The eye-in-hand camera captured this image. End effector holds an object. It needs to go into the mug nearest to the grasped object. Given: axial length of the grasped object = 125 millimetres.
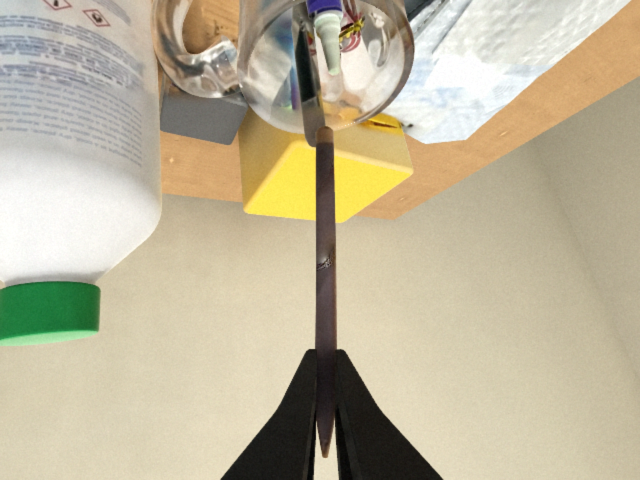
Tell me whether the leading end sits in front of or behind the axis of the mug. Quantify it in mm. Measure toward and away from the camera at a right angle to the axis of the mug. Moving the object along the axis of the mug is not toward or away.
Behind, 13.9 mm

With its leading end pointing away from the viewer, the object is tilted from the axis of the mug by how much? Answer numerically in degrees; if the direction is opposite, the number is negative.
1

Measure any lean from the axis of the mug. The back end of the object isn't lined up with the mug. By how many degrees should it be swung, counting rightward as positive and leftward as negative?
+8°

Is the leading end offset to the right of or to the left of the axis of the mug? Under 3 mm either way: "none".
Left

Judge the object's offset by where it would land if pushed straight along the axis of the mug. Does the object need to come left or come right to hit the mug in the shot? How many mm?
Right, 5.0 mm

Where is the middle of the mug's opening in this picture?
(327, 80)

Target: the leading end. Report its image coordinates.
(324, 130)

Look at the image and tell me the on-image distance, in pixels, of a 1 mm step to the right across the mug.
2.4

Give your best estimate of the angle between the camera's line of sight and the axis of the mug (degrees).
44 deg

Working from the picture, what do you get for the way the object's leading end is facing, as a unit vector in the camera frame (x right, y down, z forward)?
[0.00, -0.94, 0.33]

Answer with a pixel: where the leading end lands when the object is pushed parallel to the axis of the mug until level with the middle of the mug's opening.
(320, 106)
